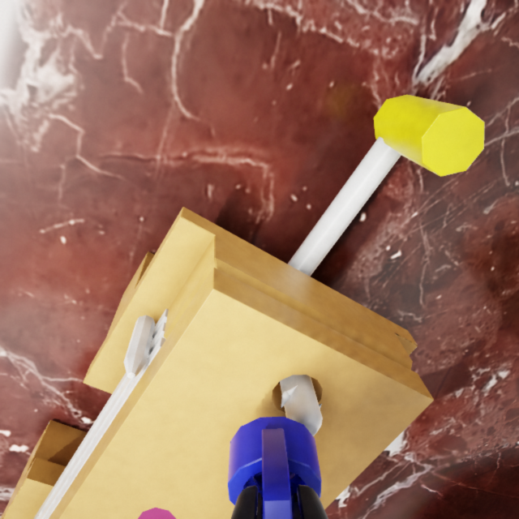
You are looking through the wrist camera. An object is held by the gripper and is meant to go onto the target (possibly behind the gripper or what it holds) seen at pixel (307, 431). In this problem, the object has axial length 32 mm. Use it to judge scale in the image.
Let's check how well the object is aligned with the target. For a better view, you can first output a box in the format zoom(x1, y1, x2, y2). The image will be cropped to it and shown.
zoom(170, 369, 320, 519)
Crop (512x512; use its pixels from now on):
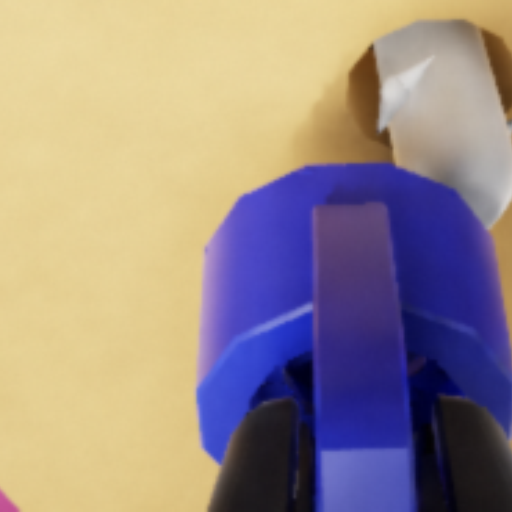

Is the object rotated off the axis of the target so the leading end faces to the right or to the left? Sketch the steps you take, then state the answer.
Leading end at [349, 264]
10 mm back along its center line: [355, 386]
If it were straight, that would be at [366, 386]
The difference has a component of 10.7 px to the left
At about 14.82 px/mm, that's 10.7 / 14.82 = 0.7 mm
Its back end leans asin(0.7 / 10) = 4° that way, so its leading end points to the right
So: right

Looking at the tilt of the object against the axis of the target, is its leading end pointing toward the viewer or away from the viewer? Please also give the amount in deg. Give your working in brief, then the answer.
Leading end at [349, 264]
10 mm back along its center line: [355, 386]
If it were straight, that would be at [366, 386]
The difference has a component of 1.8 px toward the viewer
At about 9.95 px/mm, that's 1.8 / 9.95 = 0.2 mm
Its back end leans asin(0.2 / 10) = 1° that way, so its leading end points away from the viewer
So: 1° away

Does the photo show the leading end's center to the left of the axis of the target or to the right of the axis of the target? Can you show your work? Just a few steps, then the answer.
Leading end at [349, 264], target at [467, 212]
Gap along the axis ≈ 2.1 mm
Pushed straight on, it lands at [346, 241]
Its miss has a component of 124.8 px to the left
Scale that way ≈ 13.35 px/mm
Offset = 124.8 / 13.35 = 9.3 mm
So: left
